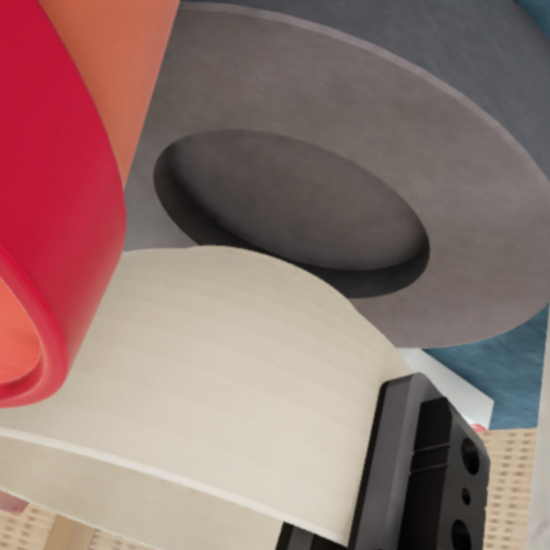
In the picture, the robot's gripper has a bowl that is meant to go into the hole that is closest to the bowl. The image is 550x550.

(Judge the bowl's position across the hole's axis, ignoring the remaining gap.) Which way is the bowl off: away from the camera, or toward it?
toward
